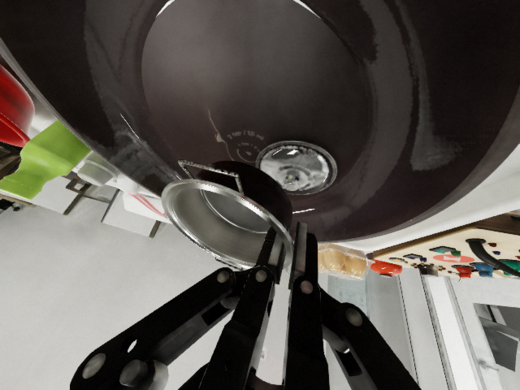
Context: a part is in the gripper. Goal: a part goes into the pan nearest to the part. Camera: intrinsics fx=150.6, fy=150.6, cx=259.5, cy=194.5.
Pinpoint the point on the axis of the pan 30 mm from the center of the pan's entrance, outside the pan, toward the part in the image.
(221, 214)
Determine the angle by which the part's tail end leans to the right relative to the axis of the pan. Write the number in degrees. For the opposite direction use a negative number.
-9.2
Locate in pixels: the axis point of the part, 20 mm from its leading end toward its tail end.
(234, 219)
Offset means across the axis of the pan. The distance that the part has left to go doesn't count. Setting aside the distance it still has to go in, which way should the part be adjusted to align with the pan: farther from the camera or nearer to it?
Farther
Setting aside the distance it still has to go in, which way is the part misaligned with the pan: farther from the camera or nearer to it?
Nearer
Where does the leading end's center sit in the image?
(244, 202)
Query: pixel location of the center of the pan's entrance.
(233, 187)
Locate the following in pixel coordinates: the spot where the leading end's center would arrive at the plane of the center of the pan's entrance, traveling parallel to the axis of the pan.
(249, 188)
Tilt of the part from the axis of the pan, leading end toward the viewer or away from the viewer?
Away
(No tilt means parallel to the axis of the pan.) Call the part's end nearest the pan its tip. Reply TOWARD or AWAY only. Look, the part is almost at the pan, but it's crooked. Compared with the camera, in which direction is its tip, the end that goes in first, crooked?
AWAY
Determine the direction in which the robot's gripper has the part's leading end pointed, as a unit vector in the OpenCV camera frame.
[0.33, -0.66, 0.67]
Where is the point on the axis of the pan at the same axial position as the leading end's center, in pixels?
(227, 200)
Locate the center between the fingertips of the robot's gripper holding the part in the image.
(291, 230)
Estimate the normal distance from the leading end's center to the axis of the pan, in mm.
17.1 mm
